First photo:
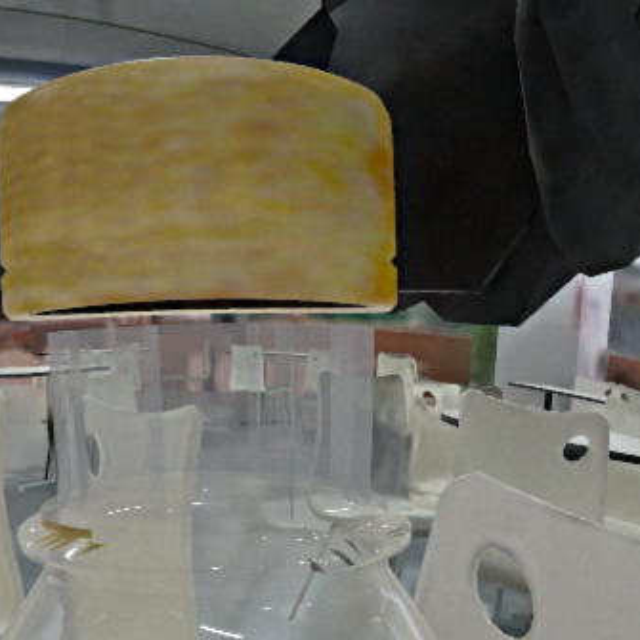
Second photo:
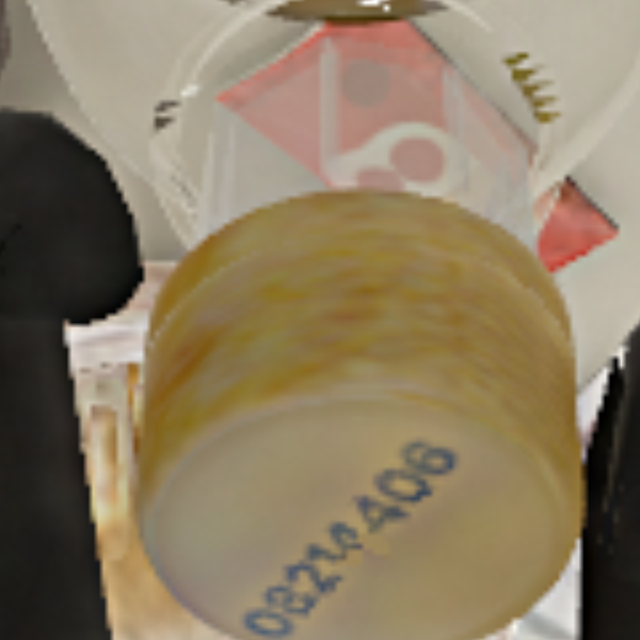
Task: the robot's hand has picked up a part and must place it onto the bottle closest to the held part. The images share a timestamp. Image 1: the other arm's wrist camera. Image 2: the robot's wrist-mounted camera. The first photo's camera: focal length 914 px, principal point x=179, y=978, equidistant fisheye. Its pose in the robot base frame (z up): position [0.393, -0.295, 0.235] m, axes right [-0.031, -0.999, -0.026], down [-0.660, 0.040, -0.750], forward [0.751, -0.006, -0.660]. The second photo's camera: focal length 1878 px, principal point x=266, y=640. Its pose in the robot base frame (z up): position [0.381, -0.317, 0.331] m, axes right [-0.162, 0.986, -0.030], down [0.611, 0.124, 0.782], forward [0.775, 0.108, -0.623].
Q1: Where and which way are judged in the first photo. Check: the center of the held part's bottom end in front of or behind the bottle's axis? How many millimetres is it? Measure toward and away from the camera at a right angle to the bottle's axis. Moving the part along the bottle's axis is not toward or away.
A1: behind, 3 mm
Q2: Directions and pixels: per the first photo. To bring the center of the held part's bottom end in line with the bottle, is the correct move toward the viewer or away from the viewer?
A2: toward
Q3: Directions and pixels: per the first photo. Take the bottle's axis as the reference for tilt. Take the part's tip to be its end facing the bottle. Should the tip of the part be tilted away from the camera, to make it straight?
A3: Yes
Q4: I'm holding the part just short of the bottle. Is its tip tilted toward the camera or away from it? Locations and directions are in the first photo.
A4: Toward the camera.
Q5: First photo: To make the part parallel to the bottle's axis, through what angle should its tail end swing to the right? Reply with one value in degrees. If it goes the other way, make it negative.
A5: 1
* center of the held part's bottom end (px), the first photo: x=200, y=307
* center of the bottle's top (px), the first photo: x=208, y=321
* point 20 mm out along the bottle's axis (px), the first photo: x=202, y=71
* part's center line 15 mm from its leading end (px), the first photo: x=193, y=128
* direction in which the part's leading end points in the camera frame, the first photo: [0.04, 0.77, 0.64]
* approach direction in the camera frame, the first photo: [0.03, 0.75, 0.66]
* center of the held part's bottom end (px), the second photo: x=357, y=351
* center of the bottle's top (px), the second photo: x=361, y=303
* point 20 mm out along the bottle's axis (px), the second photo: x=362, y=522
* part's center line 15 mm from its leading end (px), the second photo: x=358, y=517
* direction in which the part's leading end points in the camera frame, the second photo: [0.03, -0.80, 0.60]
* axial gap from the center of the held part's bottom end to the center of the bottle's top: 1 mm
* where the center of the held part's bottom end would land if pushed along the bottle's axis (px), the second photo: x=357, y=340
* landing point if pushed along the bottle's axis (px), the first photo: x=200, y=321
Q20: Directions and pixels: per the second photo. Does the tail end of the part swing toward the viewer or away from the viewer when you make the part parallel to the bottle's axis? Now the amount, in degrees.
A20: toward, 2°
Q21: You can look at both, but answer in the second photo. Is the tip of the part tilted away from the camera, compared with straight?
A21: No
